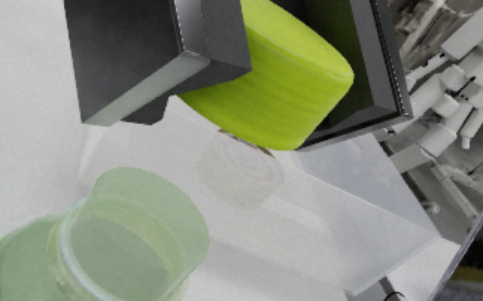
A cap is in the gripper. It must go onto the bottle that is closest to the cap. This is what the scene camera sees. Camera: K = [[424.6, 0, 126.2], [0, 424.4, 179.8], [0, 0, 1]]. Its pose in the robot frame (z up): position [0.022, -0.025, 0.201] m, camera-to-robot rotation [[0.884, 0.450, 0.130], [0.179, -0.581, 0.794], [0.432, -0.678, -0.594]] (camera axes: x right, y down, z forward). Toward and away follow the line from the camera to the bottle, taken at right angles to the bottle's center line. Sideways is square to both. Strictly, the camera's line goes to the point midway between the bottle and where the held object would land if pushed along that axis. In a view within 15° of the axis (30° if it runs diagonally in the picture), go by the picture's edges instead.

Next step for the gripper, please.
Shift the cap 2.8 mm to the right and 5.0 mm toward the viewer. Then guide it straight on.

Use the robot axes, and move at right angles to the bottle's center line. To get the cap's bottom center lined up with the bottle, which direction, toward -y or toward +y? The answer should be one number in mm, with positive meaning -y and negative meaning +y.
+5.6

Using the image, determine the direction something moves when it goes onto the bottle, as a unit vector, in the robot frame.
[0.00, 0.00, -1.00]

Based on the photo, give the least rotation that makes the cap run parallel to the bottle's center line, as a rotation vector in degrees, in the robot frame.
[1, 0, 0]

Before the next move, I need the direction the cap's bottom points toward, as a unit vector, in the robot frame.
[-0.01, -0.02, -1.00]

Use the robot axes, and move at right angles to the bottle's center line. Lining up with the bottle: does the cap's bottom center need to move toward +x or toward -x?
+x

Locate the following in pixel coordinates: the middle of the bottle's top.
x=153, y=214

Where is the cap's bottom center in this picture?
x=225, y=88

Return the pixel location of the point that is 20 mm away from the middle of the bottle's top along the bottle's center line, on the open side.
x=209, y=138

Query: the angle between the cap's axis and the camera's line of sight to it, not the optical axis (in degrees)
72°

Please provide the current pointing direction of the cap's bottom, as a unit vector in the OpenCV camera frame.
[-0.44, 0.69, 0.58]

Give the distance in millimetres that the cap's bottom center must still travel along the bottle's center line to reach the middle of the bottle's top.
26.7 mm

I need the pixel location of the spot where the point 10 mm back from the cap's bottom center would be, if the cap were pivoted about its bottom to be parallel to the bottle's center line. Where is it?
x=262, y=35

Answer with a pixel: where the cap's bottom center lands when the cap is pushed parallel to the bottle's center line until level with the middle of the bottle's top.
x=150, y=193
